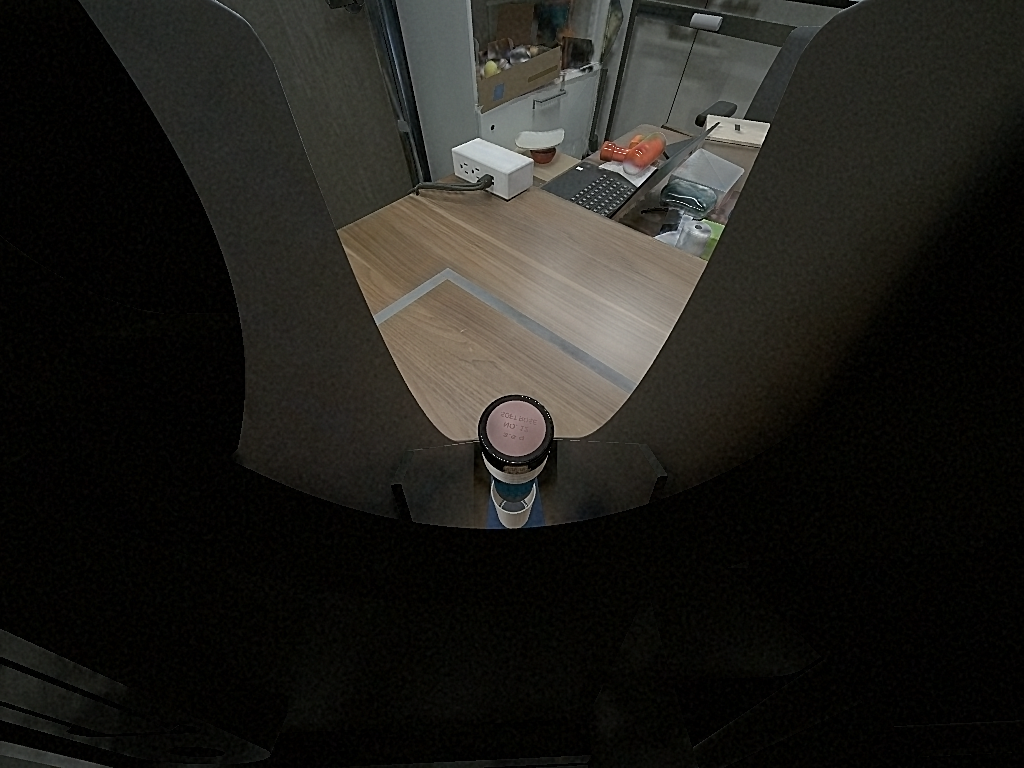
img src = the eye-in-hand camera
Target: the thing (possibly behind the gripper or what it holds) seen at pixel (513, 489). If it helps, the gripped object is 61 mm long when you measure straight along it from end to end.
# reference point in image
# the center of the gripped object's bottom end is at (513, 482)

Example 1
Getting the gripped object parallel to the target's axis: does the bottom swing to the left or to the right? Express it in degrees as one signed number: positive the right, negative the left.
+1

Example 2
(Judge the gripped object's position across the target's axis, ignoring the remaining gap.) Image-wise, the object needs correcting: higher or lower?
Lower

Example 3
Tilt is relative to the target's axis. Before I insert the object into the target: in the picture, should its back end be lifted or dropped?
Lifted

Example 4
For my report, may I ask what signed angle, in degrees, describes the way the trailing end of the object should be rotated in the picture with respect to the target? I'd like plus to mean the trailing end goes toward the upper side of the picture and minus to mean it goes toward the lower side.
+2°

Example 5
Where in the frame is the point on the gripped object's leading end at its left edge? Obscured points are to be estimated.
(494, 482)

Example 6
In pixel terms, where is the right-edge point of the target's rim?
(534, 489)

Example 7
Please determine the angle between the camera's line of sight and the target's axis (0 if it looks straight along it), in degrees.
12°

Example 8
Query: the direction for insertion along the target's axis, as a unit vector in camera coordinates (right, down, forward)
[0.01, 0.52, 0.85]

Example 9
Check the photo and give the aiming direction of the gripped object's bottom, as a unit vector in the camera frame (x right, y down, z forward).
[0.00, 0.50, 0.87]

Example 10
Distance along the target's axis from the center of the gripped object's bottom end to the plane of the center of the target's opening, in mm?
Can't tell exactly when looking along the axis: about 0 to 9 mm. A look from the side would help.

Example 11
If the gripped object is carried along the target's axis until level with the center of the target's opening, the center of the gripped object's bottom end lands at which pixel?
(513, 485)

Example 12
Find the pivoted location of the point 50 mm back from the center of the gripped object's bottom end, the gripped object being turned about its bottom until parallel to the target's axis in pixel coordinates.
(513, 436)

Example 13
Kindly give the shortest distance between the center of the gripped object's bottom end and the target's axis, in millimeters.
1.6 mm
